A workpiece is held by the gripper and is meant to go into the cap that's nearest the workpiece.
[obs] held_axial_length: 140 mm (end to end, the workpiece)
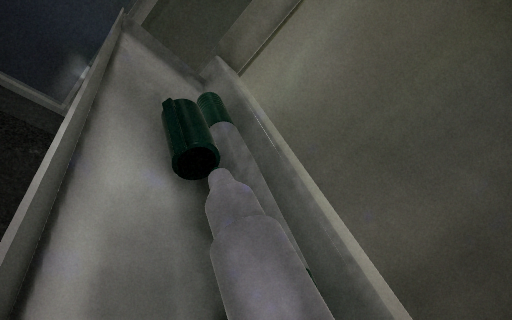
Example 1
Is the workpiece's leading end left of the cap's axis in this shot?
No

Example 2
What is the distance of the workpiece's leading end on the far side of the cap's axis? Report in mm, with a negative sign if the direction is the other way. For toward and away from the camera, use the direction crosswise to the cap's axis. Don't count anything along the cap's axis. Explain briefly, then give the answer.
Leading end at [216, 169], cap at [197, 162]
Gap along the axis ≈ 13.0 mm
Pushed straight in, it lands at [206, 145]
Its miss has a component of 12.9 px towards the camera
Scale that way ≈ 2.2 px/mm
Offset = 12.9 / 2.2 = 5.9 mm
So: -5.9

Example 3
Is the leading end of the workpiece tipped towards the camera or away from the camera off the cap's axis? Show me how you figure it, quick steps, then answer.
Leading end at [216, 169]
30 mm back along its center line: [246, 242]
If it were straight, that would be at [248, 250]
The difference has a component of 7.1 px towards the camera
At about 2.24 px/mm, that's 7.1 / 2.24 = 3.2 mm
Its rear end leans asin(3.2 / 30) = 6° that way, so its leading end points away from the camera
So: Away

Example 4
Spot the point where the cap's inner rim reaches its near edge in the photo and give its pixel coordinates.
[191, 148]

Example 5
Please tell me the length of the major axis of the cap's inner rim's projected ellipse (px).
40 px

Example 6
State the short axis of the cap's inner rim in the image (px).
29 px

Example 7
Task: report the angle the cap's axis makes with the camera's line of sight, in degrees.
41°

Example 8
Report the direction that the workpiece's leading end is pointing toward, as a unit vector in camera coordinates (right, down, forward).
[-0.35, -0.53, 0.77]
